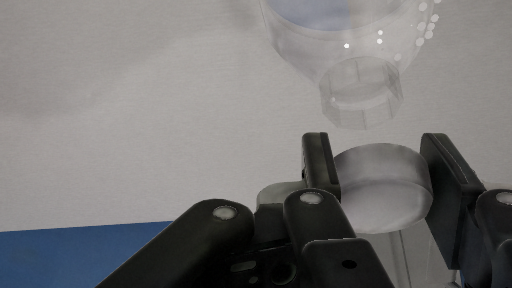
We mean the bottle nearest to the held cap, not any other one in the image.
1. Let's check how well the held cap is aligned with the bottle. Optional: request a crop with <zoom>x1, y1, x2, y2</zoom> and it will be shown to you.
<zoom>280, 70, 480, 270</zoom>
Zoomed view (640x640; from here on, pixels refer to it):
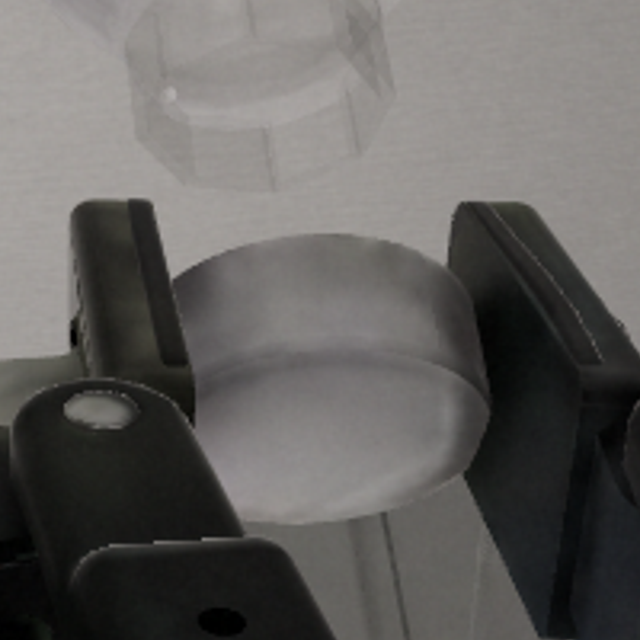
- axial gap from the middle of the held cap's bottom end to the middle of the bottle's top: 21.9 mm
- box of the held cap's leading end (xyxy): [133, 227, 473, 415]
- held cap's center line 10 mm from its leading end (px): (313, 425)
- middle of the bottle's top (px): (264, 118)

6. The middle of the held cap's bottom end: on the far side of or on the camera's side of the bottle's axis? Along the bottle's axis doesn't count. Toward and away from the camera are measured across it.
far side
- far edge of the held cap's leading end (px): (313, 413)
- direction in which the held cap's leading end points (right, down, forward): [0.01, -0.80, 0.60]
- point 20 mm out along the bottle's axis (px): (292, 294)

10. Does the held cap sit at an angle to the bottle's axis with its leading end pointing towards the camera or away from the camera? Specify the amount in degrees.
1 deg away
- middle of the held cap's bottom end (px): (300, 328)
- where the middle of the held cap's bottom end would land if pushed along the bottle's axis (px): (270, 134)
